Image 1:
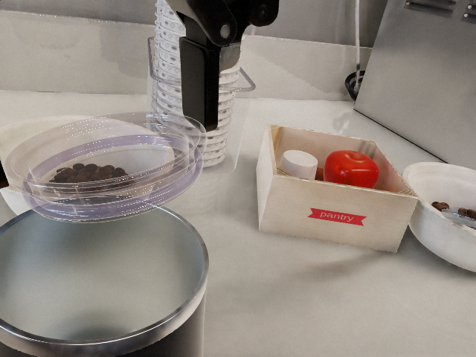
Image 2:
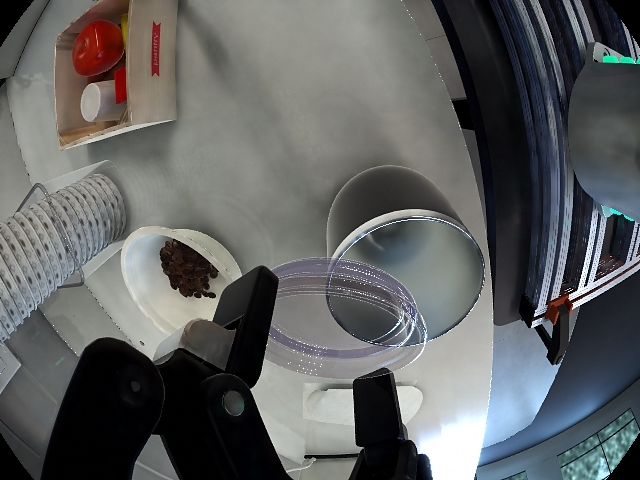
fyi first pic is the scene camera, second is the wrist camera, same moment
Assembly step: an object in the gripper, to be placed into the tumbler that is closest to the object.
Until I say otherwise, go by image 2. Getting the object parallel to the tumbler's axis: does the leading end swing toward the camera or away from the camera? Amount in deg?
Away, 13°
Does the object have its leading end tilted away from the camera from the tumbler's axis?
No
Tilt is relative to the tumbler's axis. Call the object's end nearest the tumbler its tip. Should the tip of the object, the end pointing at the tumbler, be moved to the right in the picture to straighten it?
No
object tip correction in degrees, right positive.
-3
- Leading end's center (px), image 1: (118, 178)
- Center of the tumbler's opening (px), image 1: (100, 252)
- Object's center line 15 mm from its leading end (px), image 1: (111, 145)
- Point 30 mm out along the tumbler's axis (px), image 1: (100, 180)
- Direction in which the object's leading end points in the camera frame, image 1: [0.06, 0.89, 0.45]
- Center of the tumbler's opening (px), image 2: (408, 294)
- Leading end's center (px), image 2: (332, 312)
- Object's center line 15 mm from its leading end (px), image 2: (328, 343)
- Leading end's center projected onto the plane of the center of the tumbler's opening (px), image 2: (334, 297)
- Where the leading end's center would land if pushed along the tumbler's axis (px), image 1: (118, 200)
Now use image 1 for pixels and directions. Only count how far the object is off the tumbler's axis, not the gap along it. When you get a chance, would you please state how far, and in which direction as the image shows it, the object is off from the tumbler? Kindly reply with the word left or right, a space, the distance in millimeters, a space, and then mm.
right 6.2 mm
